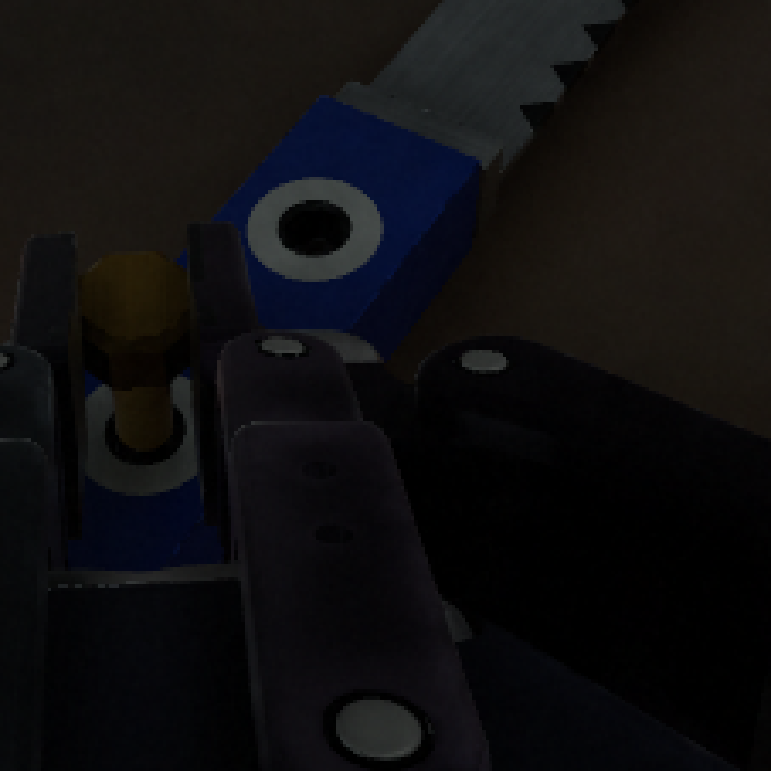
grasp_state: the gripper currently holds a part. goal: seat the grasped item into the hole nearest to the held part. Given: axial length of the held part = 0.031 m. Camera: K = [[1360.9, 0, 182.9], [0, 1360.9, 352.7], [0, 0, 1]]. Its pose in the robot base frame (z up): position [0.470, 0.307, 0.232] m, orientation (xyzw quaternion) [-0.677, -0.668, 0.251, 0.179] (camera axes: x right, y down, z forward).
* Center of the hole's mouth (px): (144, 430)
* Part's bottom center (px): (145, 433)
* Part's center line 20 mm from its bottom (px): (138, 347)
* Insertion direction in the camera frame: [0.10, 0.58, 0.81]
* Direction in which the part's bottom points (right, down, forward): [0.02, 0.60, 0.80]
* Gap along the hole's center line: 2.0 mm
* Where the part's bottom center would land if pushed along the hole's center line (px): (147, 440)
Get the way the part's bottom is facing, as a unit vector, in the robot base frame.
[0.02, -0.08, -1.00]
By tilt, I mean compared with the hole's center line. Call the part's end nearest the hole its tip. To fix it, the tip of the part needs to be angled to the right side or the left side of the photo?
It needs to be angled to the right side.
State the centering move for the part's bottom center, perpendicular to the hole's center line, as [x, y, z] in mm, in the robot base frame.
[-1.7, -0.4, 0.0]
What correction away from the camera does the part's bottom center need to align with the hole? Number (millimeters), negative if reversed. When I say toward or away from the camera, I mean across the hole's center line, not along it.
+1.8
